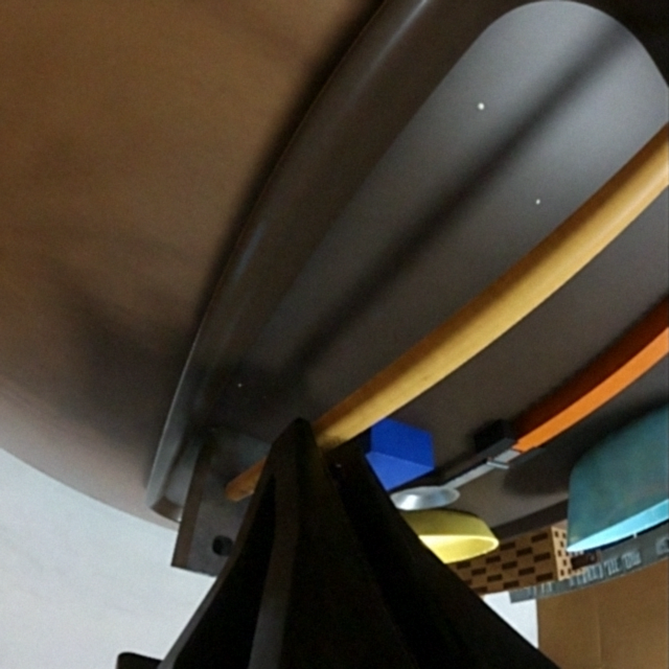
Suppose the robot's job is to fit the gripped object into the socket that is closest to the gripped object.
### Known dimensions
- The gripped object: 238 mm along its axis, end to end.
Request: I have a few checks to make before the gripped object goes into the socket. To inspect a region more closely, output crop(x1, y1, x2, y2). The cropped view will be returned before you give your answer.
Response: crop(170, 450, 280, 560)
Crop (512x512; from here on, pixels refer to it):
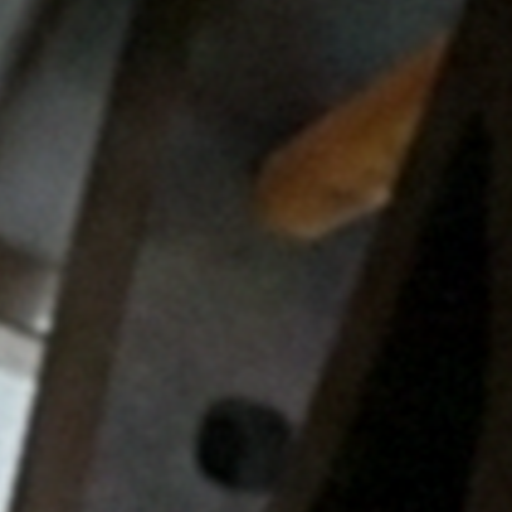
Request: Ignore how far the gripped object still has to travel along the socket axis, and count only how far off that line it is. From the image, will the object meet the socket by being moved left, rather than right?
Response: No
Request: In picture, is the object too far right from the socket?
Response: No
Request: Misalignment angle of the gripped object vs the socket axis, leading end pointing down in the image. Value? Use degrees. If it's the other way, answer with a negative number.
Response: 1
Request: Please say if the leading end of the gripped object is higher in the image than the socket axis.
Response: no
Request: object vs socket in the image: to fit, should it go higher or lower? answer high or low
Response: high
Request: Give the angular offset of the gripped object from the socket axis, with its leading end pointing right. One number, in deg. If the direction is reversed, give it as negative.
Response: 0
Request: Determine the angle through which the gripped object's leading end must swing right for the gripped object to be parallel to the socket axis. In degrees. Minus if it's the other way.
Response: 0
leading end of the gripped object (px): (290, 198)
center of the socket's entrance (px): (300, 166)
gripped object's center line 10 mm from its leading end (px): (330, 174)
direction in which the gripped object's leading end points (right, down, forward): [-0.56, 0.57, 0.60]
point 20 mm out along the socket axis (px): (385, 112)
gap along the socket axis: 0.7 mm
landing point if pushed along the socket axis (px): (287, 199)
